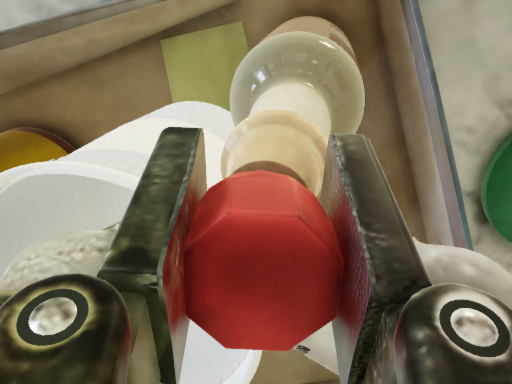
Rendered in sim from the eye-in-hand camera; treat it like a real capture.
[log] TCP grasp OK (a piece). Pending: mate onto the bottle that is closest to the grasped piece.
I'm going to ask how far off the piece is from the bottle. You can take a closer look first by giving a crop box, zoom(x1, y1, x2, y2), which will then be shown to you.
zoom(130, 130, 350, 350)
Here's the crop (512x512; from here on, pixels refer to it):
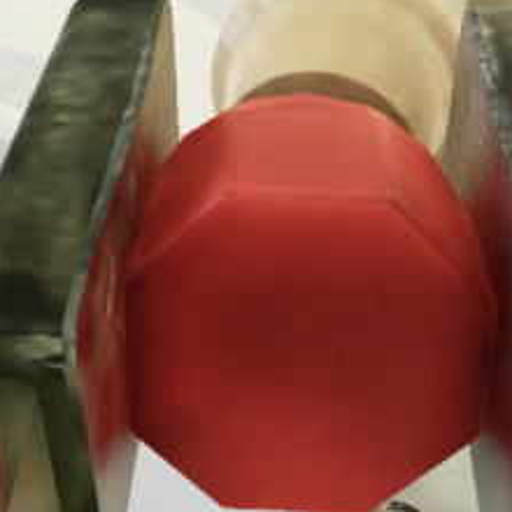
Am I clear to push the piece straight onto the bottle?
No. Swing the piece's rear end 7° left and 3° away from the camera, pivoting on its leading end. Then push it straight on.
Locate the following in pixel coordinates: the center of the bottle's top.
(315, 169)
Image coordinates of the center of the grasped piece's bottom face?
(301, 246)
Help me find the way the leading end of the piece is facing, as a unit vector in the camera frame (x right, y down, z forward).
[0.01, -0.40, 0.92]
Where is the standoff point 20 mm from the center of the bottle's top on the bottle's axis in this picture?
(277, 297)
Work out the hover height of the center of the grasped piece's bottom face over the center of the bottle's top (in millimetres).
13 mm
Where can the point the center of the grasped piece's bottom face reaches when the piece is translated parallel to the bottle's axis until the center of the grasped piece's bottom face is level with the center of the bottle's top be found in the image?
(322, 172)
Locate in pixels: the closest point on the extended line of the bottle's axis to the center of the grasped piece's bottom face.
(293, 243)
